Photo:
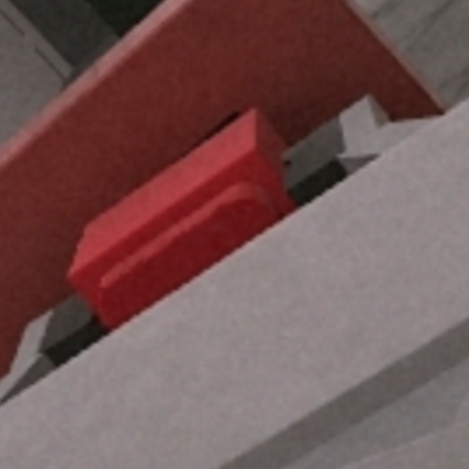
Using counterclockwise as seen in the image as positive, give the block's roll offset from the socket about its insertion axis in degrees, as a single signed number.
-5

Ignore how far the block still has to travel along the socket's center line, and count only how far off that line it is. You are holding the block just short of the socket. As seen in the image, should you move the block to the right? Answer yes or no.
No

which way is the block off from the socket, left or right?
right

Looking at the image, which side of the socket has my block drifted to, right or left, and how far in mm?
Right, 1.0 mm

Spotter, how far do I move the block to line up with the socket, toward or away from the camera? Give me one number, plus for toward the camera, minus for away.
-1.6 mm

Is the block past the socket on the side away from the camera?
No

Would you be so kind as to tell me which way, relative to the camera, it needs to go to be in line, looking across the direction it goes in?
Away from the camera
